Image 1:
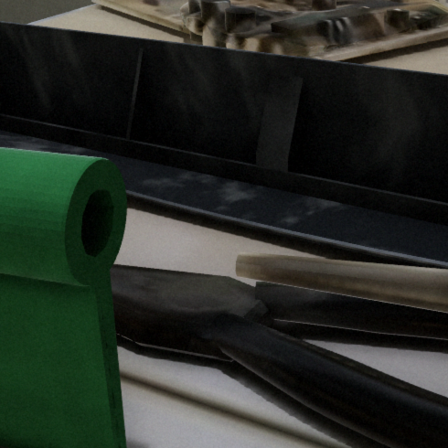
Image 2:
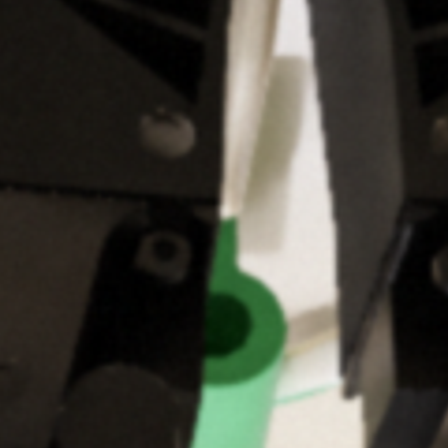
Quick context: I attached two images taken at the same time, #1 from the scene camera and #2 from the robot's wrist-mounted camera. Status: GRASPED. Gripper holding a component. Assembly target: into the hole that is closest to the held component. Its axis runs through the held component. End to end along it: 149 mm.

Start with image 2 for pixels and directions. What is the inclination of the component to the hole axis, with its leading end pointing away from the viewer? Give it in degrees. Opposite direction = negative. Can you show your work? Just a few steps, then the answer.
If it were straight, the component would be seen about 35° from end-on
It's seen about 34° from end-on
Its back end leans 35 - 34 = 1° toward the viewer, so its leading end points away from the viewer
Answer: 1
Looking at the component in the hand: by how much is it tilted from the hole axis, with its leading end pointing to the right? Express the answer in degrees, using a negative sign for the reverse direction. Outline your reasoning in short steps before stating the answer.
Leading end at (226, 205)
30 mm back along its center line: (245, 71)
If it were straight, that would be at (240, 66)
The difference has a component of 5.8 px to the right
At about 8.13 px/mm, that's 5.8 / 8.13 = 0.7 mm
Its back end leans asin(0.7 / 30) = 1° that way, so its leading end points to the left
Answer: -1
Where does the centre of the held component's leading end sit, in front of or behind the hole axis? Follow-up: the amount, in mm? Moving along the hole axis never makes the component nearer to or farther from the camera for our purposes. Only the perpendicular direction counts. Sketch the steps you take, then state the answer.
Image 2: leading end at (226, 205), hole at (214, 324)
Image 1: leading end at (239, 264), hole at (98, 221)
Let g be the gap along the axis, d the offset away from image 2's camera, and s the offset to the right in image 2
s ≈ 0.0 mm
In image 2 it looks 16.6 mm out along the axis: 0.51 g + 0.86 d = 16.6
In image 1 it looks 23.6 mm out along the axis: 0.88 g + 0.21 d - 0.42 s = 23.6
Solving: g = 25.9 mm, d = 4.0 mm
Answer: 4.0 mm behind
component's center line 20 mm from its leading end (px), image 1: (361, 279)
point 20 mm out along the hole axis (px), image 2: (222, 253)
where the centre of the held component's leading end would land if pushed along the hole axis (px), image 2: (217, 301)
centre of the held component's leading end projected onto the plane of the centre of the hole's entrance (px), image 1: (99, 244)
